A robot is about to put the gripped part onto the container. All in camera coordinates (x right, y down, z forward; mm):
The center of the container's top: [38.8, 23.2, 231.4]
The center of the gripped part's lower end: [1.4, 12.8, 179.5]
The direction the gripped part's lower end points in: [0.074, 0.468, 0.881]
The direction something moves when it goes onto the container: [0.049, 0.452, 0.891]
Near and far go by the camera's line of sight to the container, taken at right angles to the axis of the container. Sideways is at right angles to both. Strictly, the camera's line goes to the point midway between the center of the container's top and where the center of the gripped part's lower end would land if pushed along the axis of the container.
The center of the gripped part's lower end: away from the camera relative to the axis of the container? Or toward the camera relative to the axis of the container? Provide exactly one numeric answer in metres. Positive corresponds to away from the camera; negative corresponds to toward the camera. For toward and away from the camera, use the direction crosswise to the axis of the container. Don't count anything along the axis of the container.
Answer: -0.0189

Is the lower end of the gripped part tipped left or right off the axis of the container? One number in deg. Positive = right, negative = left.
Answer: +2

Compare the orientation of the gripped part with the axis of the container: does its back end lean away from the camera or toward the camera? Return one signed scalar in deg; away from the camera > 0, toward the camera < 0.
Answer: +1

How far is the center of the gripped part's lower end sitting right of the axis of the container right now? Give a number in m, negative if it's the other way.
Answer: -0.0326
